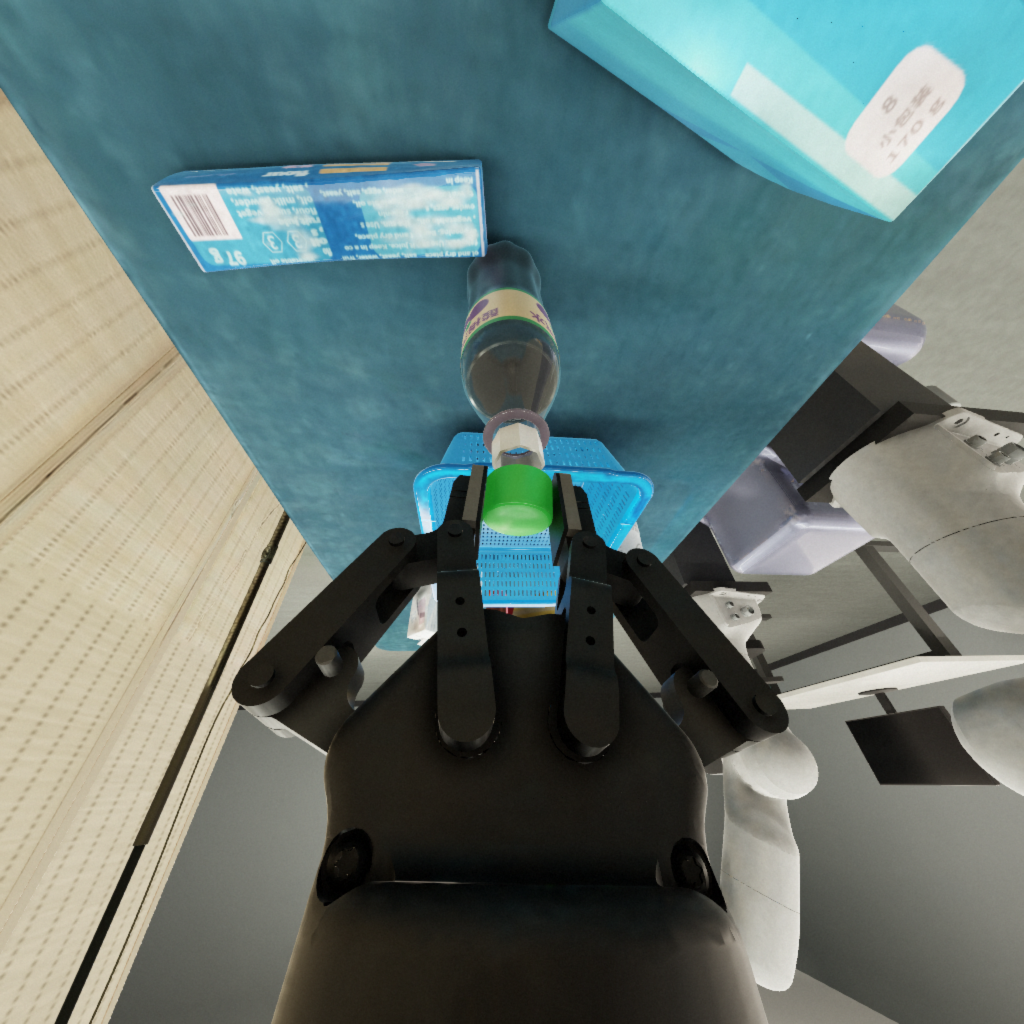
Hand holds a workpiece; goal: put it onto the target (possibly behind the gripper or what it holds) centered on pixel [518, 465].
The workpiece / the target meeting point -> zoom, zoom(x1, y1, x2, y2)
zoom(450, 390, 590, 530)
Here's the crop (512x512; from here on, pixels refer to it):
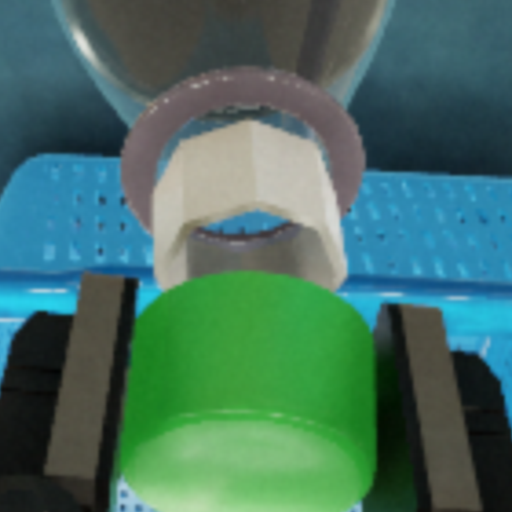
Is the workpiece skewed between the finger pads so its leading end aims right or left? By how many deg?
0°
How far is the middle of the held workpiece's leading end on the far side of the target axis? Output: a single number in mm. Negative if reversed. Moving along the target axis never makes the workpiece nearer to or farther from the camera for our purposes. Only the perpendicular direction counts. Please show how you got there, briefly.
Leading end at (252, 349), target at (251, 275)
Gap along the axis ≈ 11.5 mm
Pushed straight on, it lands at (247, 285)
Its miss has a component of 9.4 px away from the camera
Scale that way ≈ 5.46 px/mm
Offset = 9.4 / 5.46 = 1.7 mm
Final answer: 1.7
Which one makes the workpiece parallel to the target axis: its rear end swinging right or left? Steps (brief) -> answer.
Leading end at (252, 349)
10 mm back along its center line: (249, 416)
If it were straight, that would be at (257, 410)
The difference has a component of 8.9 px left
At about 8.22 px/mm, that's 8.9 / 8.22 = 1.1 mm
Its rear end leans asin(1.1 / 10) = 6° that way, so its leading end points right
Final answer: right
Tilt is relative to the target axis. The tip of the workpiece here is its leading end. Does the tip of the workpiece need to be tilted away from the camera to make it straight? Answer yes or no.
yes
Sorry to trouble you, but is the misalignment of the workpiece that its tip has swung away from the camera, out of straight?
No
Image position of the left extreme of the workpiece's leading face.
(132, 349)
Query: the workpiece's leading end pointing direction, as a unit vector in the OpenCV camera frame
[0.05, -0.85, 0.52]
